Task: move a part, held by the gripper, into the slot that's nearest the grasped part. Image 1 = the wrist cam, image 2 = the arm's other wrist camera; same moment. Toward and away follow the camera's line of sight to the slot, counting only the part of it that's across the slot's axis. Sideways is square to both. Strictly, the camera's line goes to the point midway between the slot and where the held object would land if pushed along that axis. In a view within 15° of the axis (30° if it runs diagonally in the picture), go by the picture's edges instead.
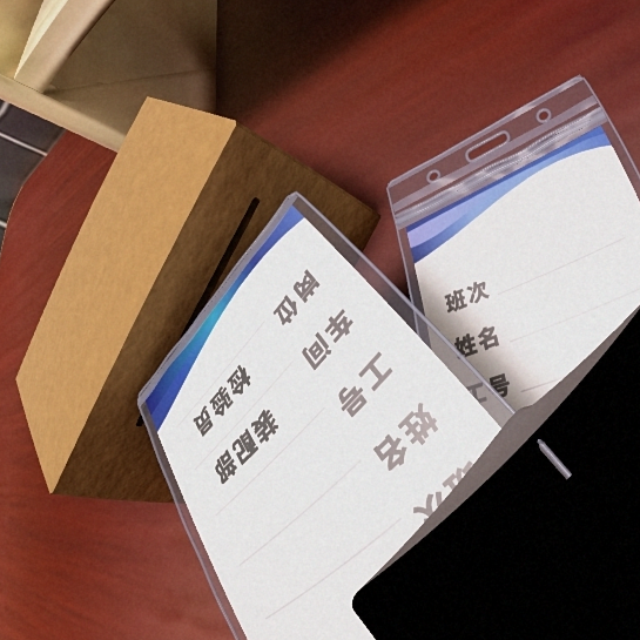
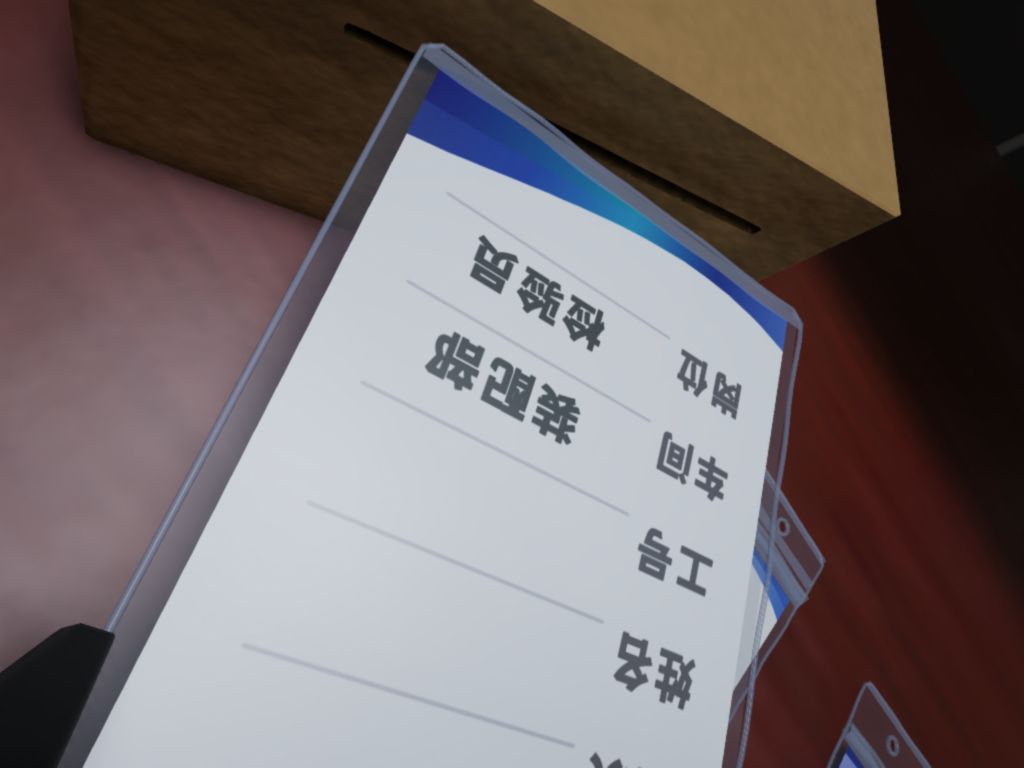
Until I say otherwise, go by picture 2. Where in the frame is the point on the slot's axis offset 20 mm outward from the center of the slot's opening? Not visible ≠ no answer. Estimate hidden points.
(576, 265)

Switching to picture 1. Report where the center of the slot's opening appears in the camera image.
(193, 319)

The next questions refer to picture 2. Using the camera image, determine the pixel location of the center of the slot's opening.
(585, 146)

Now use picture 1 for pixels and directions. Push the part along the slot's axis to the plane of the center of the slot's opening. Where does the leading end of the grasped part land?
(194, 291)

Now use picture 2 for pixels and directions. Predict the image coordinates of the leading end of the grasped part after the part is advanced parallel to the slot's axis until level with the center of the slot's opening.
(643, 151)

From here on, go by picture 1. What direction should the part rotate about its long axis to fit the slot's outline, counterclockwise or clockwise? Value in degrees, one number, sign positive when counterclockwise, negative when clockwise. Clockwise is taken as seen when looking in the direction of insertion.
0.9

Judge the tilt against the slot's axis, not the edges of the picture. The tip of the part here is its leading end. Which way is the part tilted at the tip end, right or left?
Right

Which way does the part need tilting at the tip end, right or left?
Left

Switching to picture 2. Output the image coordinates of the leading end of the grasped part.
(641, 194)

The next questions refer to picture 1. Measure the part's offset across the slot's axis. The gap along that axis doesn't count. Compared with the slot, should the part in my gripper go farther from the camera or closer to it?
It should go farther from the camera.

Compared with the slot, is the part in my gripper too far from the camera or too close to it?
It's too close to the camera.

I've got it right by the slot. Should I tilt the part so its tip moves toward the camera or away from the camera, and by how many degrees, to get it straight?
Tip away from the camera, 5.7°

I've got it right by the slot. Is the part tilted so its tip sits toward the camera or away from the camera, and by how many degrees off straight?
Tip toward the camera, 5.7°

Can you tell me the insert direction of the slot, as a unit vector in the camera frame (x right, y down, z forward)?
[-0.48, -0.36, 0.80]

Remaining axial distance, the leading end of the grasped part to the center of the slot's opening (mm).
7 mm

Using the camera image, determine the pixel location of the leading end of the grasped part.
(207, 303)

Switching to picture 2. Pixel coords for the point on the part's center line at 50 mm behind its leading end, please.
(545, 532)

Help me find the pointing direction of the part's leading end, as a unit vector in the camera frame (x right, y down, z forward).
[0.29, -0.87, 0.40]

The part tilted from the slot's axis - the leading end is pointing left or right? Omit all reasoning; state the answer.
right

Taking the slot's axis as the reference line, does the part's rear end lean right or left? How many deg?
left, 10.7 degrees
